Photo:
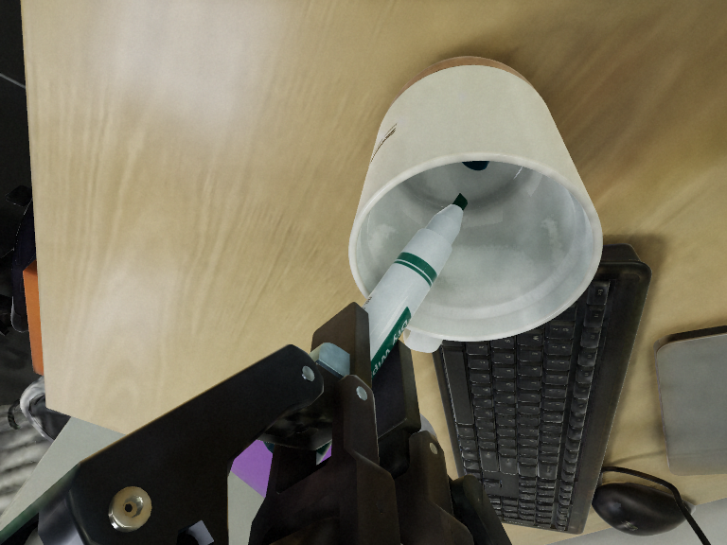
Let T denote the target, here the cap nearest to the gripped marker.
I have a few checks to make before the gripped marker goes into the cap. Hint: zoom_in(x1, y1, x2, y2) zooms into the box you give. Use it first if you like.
zoom_in(420, 130, 550, 260)
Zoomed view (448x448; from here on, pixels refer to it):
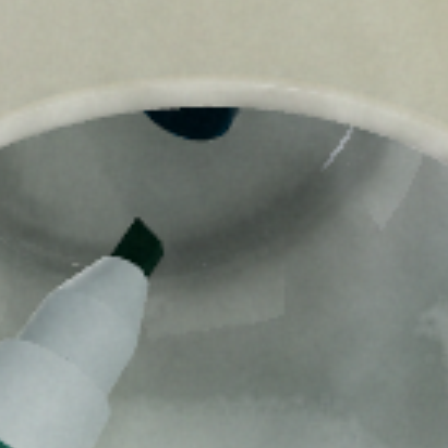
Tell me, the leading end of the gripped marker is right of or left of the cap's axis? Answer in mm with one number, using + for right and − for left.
5.0
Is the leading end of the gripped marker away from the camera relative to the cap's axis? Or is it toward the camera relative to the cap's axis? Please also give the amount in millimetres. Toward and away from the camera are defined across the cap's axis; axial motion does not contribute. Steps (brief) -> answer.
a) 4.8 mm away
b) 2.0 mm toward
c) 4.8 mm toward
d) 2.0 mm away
Leading end at (148, 225), cap at (182, 101)
Gap along the axis ≈ 21.6 mm
Pushed straight in, it lands at (230, 100)
Its miss has a component of 25.5 px toward the camera
Scale that way ≈ 5.28 px/mm
Offset = 25.5 / 5.28 = 4.8 mm
Answer: c
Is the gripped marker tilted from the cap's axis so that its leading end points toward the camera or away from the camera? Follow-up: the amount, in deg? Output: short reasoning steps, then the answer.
If it were straight, the gripped marker would be seen about 56° from end-on
It's seen about 58° from end-on
Its tail end leans 58 - 56 = 2° away from the camera, so its leading end points toward the camera
Answer: 2° toward
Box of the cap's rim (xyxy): [136, 62, 230, 138]
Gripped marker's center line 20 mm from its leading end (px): (63, 350)
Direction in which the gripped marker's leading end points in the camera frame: [0.56, -0.78, 0.28]
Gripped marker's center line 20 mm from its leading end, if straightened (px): (67, 350)
